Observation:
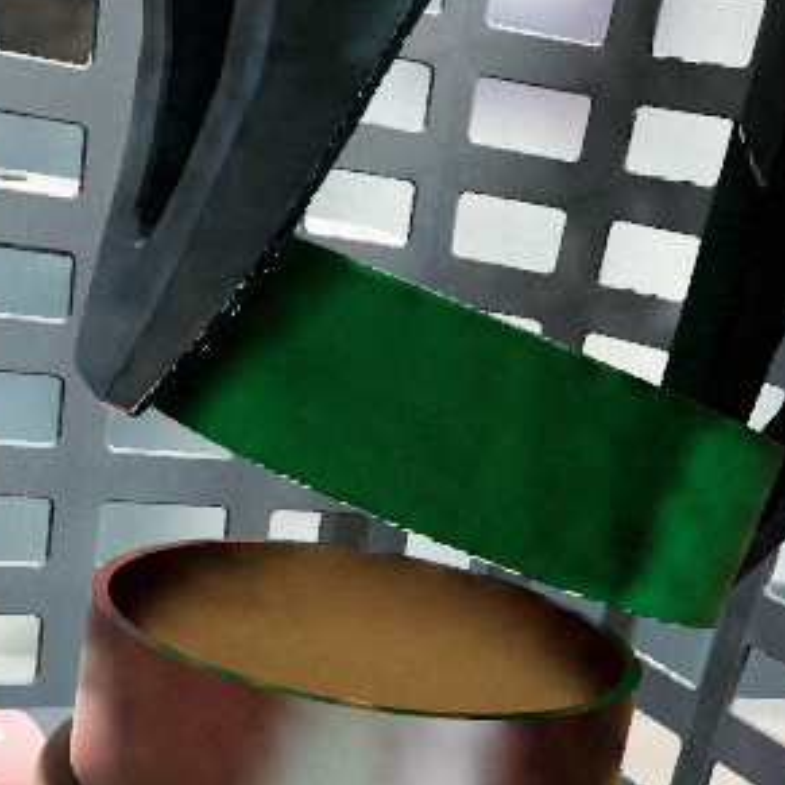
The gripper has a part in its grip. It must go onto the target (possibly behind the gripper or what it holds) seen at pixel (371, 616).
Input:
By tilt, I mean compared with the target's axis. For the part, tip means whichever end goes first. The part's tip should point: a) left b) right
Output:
b
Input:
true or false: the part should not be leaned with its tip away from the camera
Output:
false
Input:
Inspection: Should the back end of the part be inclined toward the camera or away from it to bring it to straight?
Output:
The back end should be inclined 7° toward the camera.
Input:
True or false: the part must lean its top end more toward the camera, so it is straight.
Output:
True
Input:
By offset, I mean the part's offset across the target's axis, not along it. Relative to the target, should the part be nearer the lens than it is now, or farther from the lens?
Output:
Nearer
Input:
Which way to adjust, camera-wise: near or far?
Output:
Near.
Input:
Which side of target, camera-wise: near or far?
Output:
Far.
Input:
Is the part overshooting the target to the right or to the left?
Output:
right
